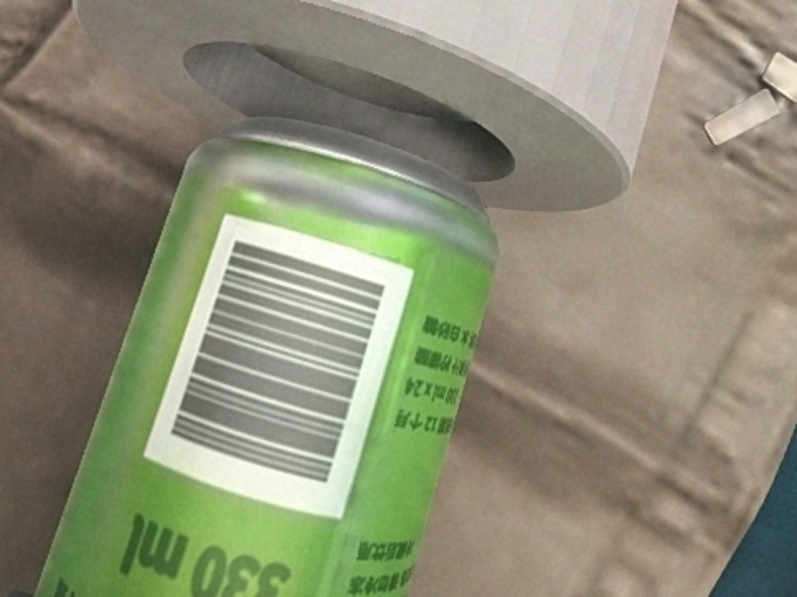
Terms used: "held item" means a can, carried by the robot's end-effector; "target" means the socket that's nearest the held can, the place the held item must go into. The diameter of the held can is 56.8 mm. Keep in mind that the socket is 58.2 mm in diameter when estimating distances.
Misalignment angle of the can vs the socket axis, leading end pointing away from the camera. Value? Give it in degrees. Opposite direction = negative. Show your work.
If it were straight, the can would be seen about 79° from end-on
It's seen about 78° from end-on
Its rear end leans 79 - 78 = 1° towards the camera, so its leading end points away from the camera
Answer: 1

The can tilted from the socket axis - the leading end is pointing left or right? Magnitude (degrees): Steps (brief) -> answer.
Leading end at (358, 165)
50 mm back along its center line: (271, 442)
If it were straight, that would be at (268, 440)
The difference has a component of 3.6 px right
At about 5.91 px/mm, that's 3.6 / 5.91 = 0.6 mm
Its rear end leans asin(0.6 / 50) = 1° that way, so its leading end points left
Answer: 1° left

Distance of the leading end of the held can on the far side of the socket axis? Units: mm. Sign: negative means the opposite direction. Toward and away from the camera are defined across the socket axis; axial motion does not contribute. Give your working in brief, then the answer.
Leading end at (358, 165), socket at (348, 122)
Gap along the axis ≈ 5.2 mm
Pushed straight in, it lands at (366, 139)
Its miss has a component of 10.4 px away from the camera
Scale that way ≈ 1.36 px/mm
Offset = 10.4 / 1.36 = 7.6 mm
Answer: 7.6

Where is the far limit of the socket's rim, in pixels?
(339, 155)

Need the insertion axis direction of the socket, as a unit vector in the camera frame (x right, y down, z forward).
[0.30, -0.94, 0.16]

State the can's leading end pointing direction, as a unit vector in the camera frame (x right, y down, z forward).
[0.29, -0.94, 0.16]

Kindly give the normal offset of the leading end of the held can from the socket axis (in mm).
8.6
